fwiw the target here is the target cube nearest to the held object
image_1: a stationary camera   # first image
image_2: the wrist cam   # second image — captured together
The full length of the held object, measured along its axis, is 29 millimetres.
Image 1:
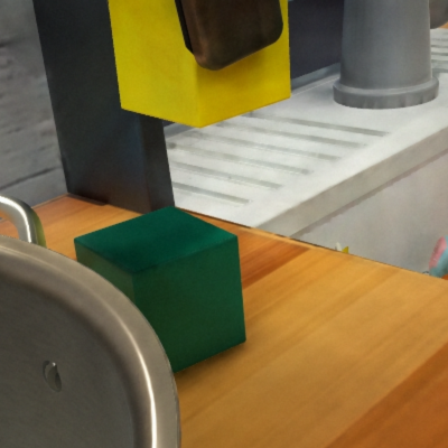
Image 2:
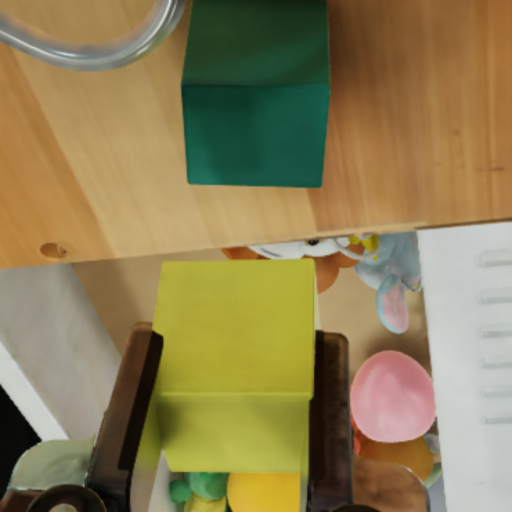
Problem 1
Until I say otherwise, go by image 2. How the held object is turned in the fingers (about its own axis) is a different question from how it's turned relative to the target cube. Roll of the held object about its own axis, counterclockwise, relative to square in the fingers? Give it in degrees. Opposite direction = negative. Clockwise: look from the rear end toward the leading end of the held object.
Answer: 7
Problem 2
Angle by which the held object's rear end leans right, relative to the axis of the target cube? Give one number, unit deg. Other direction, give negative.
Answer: -1
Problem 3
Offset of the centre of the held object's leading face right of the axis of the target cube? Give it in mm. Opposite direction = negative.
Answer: -0.2
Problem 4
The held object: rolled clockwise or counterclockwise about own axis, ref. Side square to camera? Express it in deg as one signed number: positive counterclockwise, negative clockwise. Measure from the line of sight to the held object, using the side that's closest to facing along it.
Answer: 9
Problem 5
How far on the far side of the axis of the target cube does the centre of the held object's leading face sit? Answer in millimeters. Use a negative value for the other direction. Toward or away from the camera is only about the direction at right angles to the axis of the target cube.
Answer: 17.9
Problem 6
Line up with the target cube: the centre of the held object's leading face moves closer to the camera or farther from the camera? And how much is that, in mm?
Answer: 17.9 mm closer
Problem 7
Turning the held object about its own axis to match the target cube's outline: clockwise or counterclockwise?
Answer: clockwise
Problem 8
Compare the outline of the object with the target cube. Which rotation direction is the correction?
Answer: Clockwise
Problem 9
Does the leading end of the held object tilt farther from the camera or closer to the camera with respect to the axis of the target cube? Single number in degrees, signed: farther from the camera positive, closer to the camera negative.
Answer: 0
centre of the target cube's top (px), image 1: (153, 236)
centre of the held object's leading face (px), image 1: (205, 103)
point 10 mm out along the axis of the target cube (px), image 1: (148, 197)
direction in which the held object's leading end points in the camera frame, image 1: [0.09, 0.91, 0.41]
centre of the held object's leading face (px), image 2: (245, 303)
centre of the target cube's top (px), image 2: (254, 139)
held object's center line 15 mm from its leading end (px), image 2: (240, 368)
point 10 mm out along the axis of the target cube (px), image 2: (252, 174)
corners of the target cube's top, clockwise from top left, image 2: (179, 82), (331, 86), (322, 190), (186, 186)
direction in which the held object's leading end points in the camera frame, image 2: [0.08, -0.73, 0.67]
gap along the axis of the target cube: 28.6 mm
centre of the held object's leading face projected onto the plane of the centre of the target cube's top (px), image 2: (250, 197)
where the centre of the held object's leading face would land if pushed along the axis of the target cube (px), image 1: (215, 215)
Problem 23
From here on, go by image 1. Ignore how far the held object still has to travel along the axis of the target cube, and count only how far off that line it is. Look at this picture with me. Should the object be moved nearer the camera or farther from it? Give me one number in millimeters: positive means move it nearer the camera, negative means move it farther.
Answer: +8.8 mm
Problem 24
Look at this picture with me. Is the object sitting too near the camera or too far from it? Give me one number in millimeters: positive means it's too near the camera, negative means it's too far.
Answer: -8.8 mm
